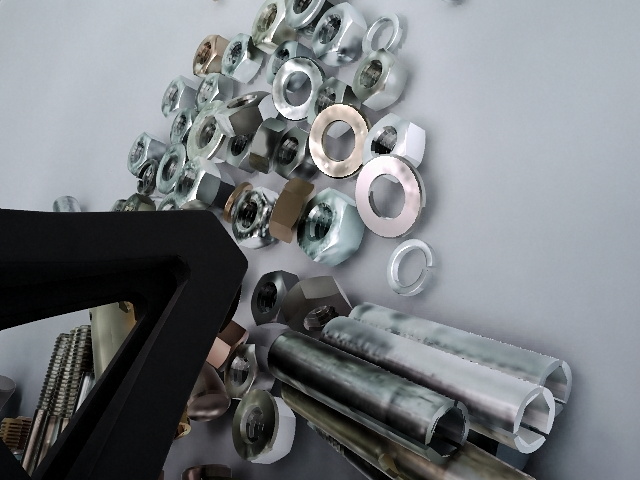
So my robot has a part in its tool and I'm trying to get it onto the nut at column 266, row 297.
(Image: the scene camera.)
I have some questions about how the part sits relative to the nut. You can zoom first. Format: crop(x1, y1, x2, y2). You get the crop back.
crop(180, 200, 370, 390)
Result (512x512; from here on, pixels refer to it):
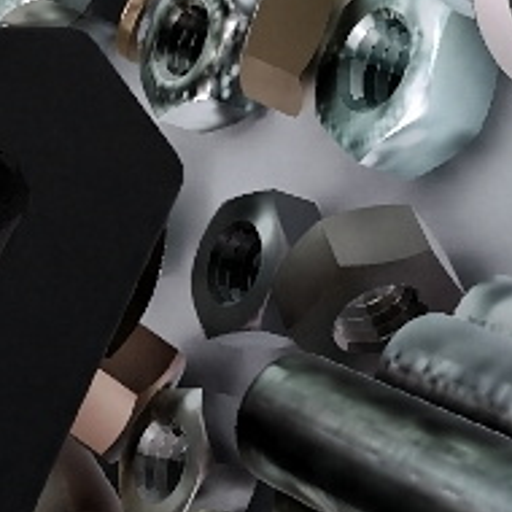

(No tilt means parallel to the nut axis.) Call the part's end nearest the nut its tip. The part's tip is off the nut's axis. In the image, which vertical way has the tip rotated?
Up

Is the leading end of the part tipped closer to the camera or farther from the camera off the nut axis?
Closer

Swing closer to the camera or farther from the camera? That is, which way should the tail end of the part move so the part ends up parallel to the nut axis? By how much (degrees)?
6 degrees closer

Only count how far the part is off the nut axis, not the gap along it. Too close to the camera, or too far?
Too close.
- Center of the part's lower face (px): [121, 255]
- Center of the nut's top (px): [234, 262]
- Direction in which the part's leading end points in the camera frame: [0.81, 0.22, 0.54]

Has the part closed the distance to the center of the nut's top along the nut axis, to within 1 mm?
No
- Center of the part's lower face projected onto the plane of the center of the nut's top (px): [276, 299]
